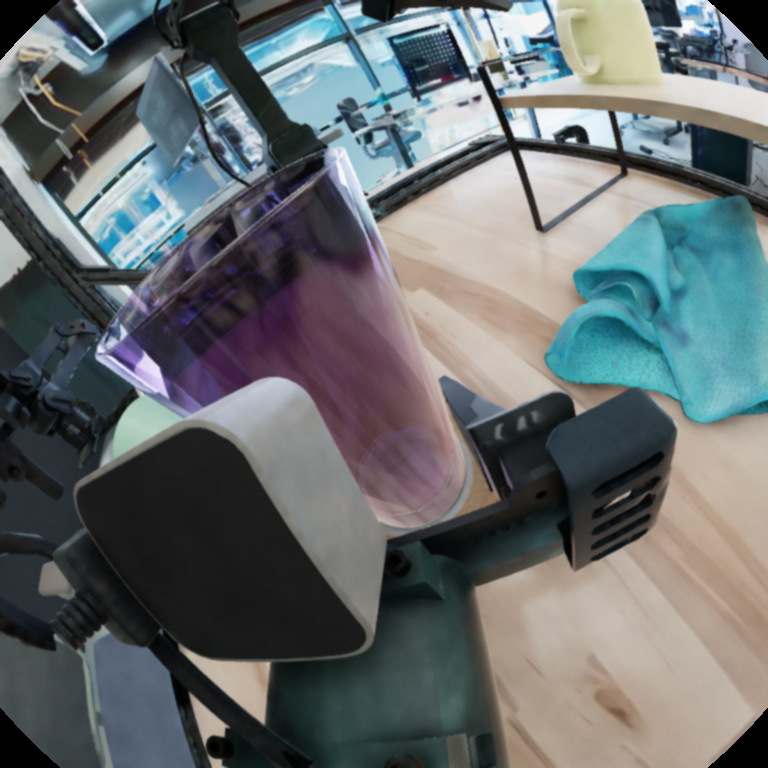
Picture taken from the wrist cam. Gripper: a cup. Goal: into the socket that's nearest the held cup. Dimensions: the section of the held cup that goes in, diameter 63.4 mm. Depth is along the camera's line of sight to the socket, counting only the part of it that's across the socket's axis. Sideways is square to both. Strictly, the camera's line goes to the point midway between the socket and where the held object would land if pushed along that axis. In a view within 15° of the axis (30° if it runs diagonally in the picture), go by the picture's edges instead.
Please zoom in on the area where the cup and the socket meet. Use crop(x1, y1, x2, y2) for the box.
crop(120, 190, 560, 630)
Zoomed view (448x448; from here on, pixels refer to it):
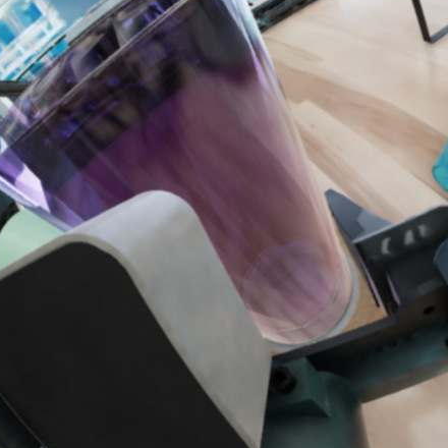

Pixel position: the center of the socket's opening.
(297, 293)

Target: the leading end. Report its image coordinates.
(297, 291)

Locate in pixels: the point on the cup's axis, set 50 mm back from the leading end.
(257, 247)

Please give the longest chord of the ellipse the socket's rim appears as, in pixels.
110 px

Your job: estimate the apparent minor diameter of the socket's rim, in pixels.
94 px

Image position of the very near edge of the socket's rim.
(332, 330)

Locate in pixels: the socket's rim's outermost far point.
(268, 261)

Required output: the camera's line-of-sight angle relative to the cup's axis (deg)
32.0°

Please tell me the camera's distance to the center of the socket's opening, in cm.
20.5 cm

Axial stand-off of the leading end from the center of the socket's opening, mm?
7 mm

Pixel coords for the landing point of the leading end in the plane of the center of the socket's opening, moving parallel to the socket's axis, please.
(302, 295)

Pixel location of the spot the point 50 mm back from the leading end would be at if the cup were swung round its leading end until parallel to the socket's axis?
(257, 247)

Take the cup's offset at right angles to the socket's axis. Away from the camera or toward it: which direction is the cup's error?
Toward the camera.

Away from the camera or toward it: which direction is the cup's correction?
Away from the camera.
